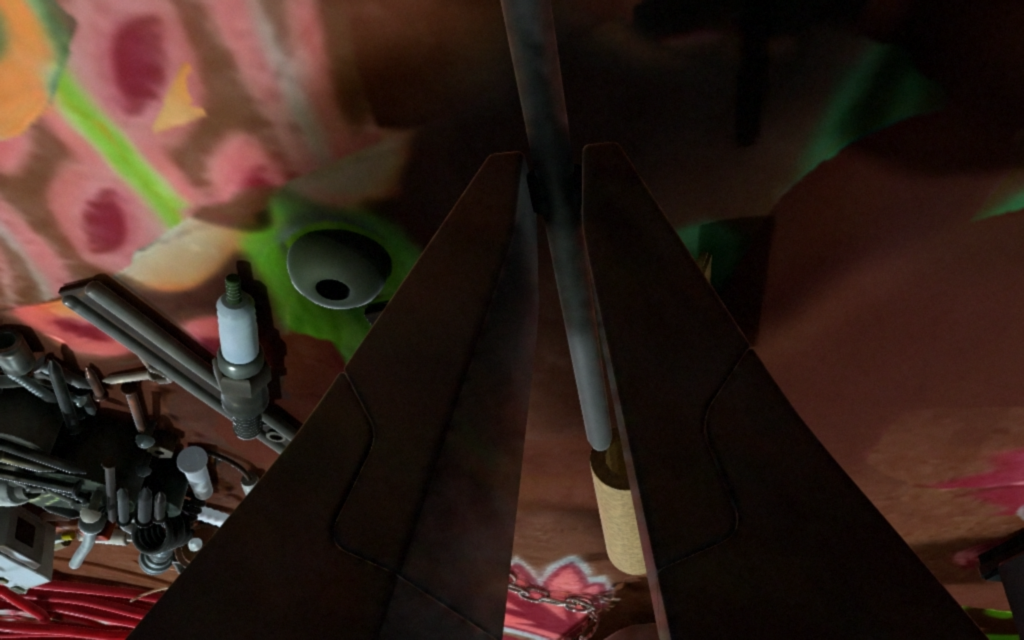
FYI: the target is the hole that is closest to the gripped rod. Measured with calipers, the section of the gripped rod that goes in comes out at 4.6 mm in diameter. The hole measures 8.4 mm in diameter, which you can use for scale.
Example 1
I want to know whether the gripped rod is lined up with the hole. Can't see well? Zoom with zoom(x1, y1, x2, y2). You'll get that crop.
zoom(480, 290, 770, 580)
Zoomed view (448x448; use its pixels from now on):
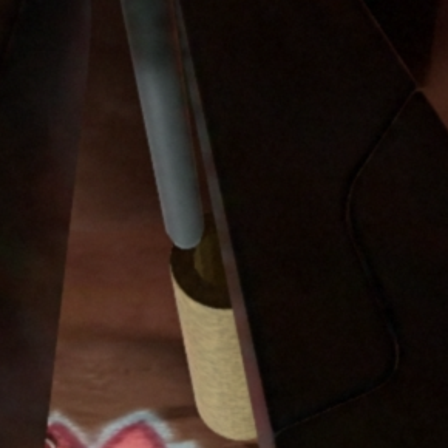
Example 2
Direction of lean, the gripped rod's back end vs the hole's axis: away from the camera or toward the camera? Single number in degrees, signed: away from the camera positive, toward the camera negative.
0
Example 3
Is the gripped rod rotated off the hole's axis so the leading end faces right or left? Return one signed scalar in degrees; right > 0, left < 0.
0
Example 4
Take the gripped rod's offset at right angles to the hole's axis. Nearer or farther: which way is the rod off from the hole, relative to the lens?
Nearer
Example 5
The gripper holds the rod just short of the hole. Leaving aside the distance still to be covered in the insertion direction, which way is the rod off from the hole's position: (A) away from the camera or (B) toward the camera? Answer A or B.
B
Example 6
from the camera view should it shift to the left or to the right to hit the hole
to the right
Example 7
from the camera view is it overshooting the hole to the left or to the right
to the left
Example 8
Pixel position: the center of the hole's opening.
(224, 258)
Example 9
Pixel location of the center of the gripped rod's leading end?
(187, 241)
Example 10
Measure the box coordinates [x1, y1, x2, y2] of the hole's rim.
[193, 231, 255, 286]
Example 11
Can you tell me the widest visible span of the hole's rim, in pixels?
62
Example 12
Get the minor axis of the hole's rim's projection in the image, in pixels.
55
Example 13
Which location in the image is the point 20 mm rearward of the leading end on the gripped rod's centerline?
(173, 157)
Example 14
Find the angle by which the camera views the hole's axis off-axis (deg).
26
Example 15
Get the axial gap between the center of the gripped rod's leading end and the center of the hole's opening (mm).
21.0
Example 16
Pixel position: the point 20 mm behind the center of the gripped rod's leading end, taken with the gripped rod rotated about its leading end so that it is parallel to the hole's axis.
(173, 156)
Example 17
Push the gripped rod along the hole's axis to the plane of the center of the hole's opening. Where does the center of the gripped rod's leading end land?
(199, 312)
